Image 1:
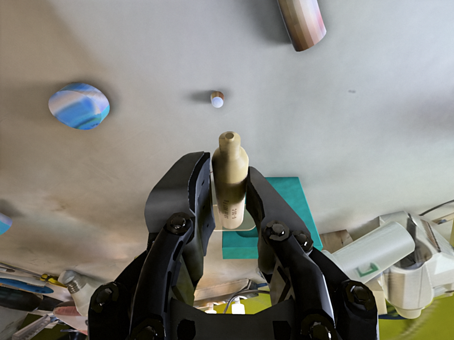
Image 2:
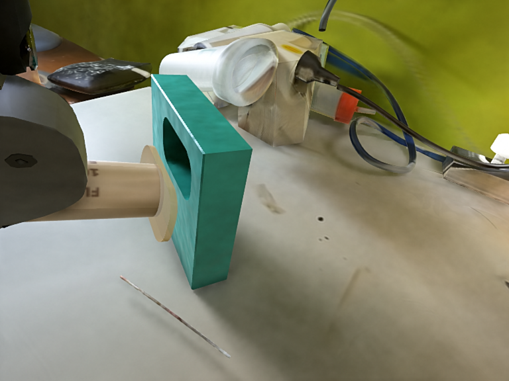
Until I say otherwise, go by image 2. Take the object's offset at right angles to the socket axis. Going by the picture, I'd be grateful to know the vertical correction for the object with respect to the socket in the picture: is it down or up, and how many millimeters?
Up, 12 mm
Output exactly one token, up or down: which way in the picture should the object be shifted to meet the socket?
up
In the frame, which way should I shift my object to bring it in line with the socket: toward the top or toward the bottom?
top
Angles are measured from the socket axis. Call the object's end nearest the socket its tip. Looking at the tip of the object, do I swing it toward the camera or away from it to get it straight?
Toward
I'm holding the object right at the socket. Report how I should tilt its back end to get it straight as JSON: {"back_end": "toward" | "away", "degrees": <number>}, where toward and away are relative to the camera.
{"back_end": "away", "degrees": 7}
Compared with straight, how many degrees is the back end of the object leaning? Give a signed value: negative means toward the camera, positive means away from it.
-7°
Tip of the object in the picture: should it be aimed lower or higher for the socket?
higher
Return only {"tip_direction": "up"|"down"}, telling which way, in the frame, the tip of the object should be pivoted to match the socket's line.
{"tip_direction": "up"}
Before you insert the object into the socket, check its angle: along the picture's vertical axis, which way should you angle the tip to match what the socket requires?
Up
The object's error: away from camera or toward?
Toward the camera.
